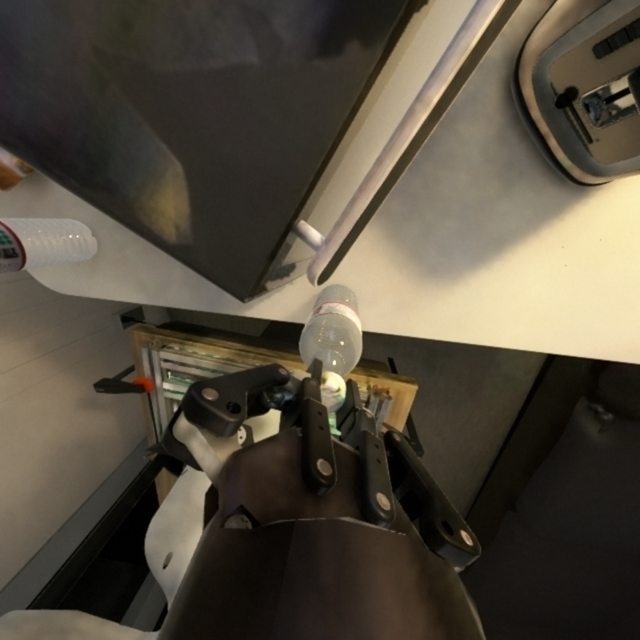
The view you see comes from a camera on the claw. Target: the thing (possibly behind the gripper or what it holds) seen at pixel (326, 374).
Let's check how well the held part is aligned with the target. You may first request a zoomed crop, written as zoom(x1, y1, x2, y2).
zoom(290, 320, 390, 420)
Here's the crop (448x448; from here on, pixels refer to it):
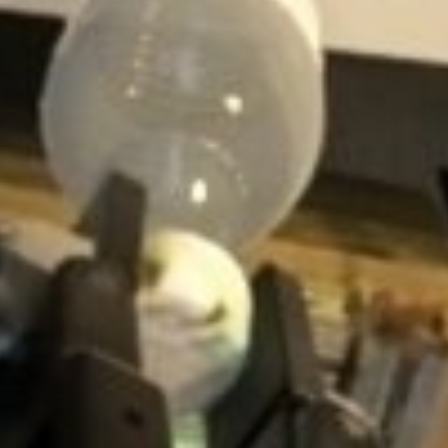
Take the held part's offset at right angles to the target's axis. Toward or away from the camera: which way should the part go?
Away from the camera
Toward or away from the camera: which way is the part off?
Toward the camera
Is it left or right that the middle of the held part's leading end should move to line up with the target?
Left
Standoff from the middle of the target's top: 18.9 mm
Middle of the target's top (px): (162, 242)
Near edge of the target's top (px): (170, 186)
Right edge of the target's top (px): (227, 253)
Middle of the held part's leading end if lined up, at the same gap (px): (151, 308)
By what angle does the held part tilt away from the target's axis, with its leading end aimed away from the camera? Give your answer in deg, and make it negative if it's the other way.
+1
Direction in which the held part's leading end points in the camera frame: [0.13, -0.36, 0.92]
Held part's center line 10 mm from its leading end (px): (161, 338)
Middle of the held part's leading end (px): (167, 299)
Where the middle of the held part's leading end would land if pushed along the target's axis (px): (176, 234)
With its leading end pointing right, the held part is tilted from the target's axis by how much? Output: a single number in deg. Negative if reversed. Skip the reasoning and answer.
+1
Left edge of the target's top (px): (97, 231)
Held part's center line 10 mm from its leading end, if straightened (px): (162, 339)
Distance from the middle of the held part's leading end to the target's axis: 3.3 mm
